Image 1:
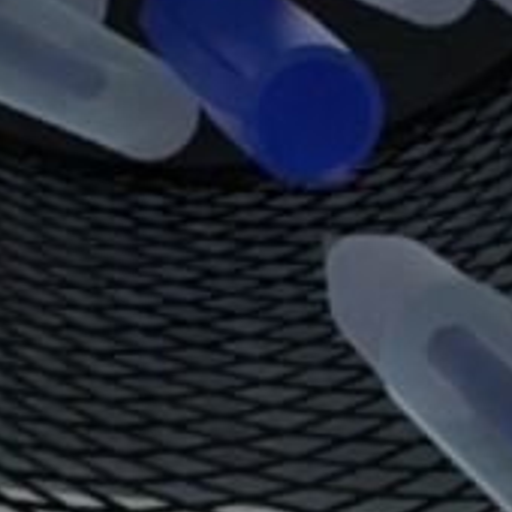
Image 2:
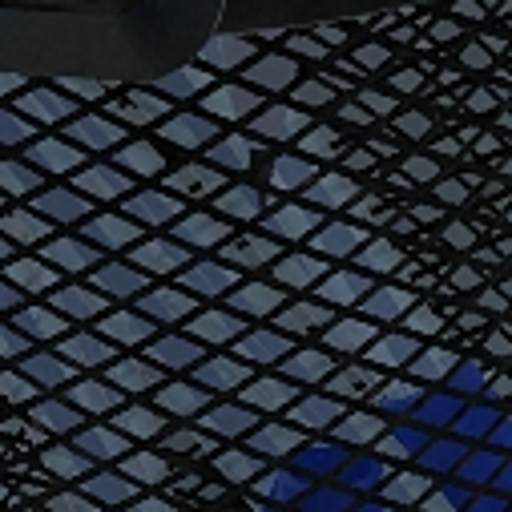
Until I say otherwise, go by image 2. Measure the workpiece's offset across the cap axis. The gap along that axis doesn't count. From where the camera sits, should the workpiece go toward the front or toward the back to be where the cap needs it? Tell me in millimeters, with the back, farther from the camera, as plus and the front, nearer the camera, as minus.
+2.5 mm

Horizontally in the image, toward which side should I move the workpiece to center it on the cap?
The right.
